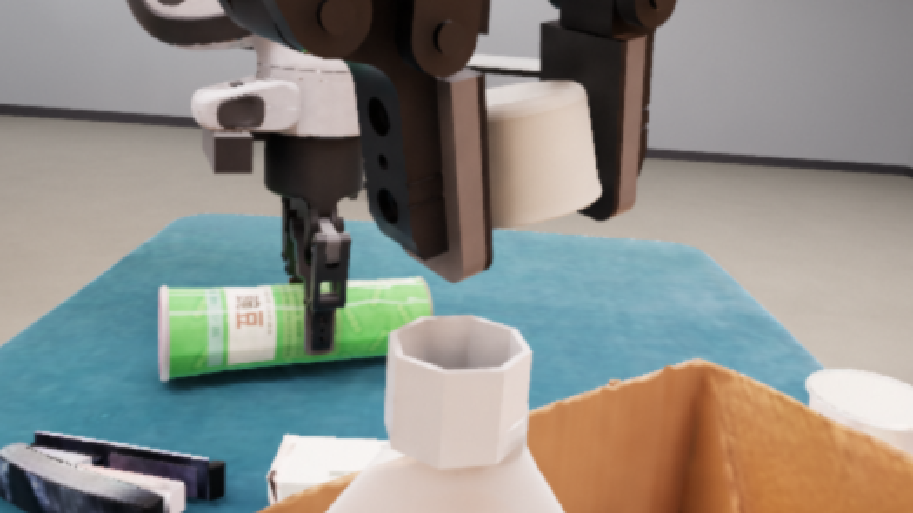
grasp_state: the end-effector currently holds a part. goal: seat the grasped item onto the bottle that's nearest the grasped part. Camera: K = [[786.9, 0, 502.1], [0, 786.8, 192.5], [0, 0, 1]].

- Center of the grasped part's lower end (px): (519, 203)
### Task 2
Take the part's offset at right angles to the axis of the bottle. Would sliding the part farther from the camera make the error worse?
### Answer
Yes
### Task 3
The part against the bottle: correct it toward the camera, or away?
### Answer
toward the camera
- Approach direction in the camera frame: [-0.08, 0.97, 0.22]
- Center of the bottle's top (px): (459, 341)
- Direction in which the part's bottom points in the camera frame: [0.16, 0.96, 0.24]
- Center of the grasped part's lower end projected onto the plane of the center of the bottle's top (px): (509, 314)
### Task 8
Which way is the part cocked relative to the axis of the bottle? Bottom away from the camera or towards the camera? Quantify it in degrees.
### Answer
Away, 1°
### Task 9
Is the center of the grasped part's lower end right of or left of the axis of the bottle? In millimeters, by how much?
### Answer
Right, 9 mm
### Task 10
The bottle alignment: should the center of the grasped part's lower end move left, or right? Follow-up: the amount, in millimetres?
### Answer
Left, 9 mm
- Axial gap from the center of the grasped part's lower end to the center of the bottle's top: 23 mm
